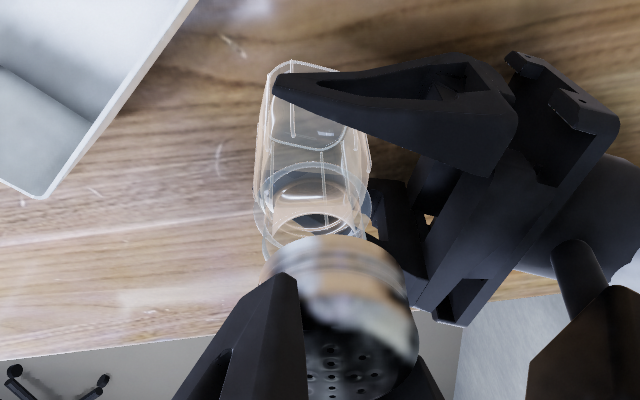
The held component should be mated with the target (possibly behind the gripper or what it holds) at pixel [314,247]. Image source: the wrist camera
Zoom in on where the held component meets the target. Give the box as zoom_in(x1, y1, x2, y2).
zoom_in(160, 20, 540, 400)
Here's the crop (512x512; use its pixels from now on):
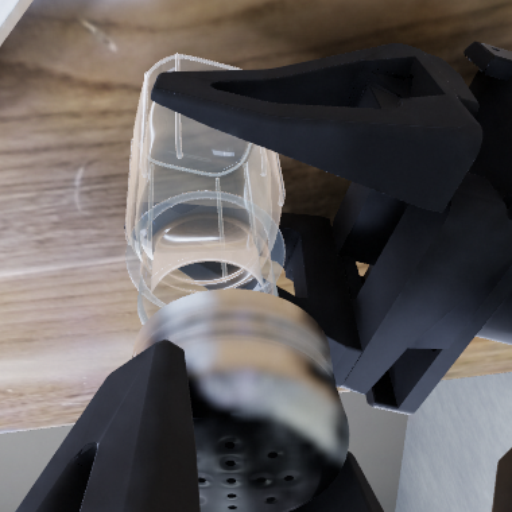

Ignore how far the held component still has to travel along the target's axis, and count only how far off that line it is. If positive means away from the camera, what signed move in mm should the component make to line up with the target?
+8.4 mm

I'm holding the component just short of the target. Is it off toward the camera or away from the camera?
It's off toward the camera.

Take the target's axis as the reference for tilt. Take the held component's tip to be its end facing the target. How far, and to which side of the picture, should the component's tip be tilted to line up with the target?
3.9° to the left

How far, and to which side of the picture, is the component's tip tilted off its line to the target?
3.9° to the right

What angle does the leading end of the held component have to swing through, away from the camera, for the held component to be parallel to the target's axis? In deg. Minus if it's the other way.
-0.8

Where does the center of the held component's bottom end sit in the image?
(231, 361)

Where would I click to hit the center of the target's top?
(208, 307)

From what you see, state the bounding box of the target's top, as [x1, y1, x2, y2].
[137, 252, 278, 354]

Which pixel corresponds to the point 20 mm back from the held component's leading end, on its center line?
(231, 471)

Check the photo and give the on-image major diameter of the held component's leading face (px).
196 px

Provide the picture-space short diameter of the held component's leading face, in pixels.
132 px

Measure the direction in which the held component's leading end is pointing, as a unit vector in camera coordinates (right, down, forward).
[0.02, -0.60, 0.80]

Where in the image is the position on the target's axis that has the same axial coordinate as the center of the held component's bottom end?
(212, 393)

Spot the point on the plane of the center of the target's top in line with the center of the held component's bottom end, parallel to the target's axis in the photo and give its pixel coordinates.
(223, 275)

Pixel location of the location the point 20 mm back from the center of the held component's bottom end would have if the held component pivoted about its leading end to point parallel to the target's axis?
(241, 472)
